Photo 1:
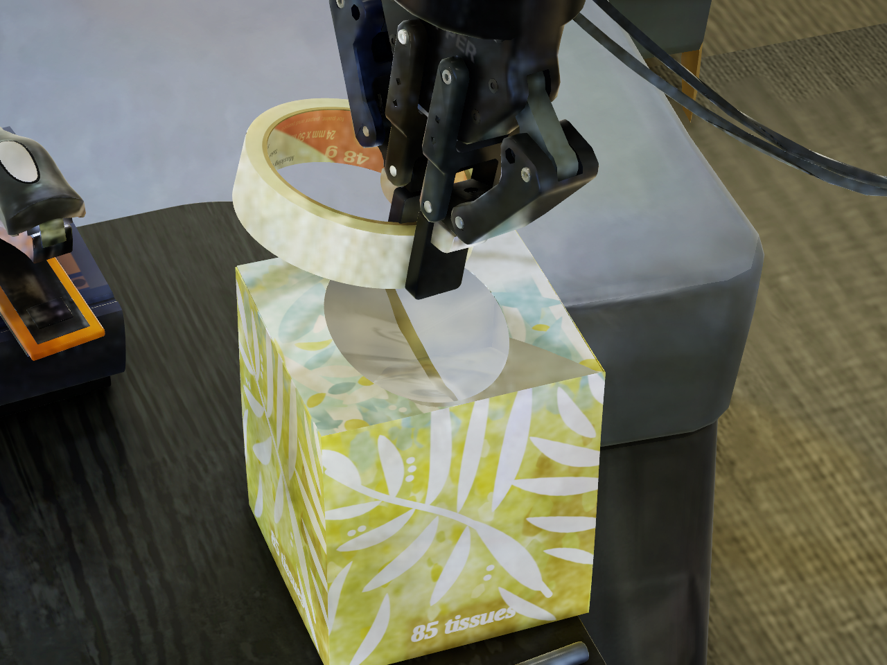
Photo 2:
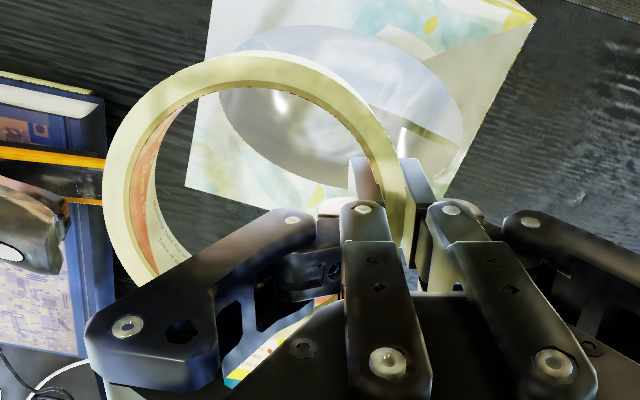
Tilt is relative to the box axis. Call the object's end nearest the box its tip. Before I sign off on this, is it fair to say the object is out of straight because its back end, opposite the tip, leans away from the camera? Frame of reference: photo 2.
No
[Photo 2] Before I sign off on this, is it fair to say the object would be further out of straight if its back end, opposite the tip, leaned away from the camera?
No
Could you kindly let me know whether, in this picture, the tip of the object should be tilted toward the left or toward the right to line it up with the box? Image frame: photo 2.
The tip should be tilted toward the right.
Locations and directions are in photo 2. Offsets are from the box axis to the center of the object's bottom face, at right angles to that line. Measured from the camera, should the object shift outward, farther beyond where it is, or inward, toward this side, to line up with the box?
Inward
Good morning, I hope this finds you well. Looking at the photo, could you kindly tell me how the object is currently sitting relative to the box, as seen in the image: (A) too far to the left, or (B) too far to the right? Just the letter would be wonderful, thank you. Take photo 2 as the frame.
A
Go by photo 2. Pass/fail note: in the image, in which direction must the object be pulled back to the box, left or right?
Right
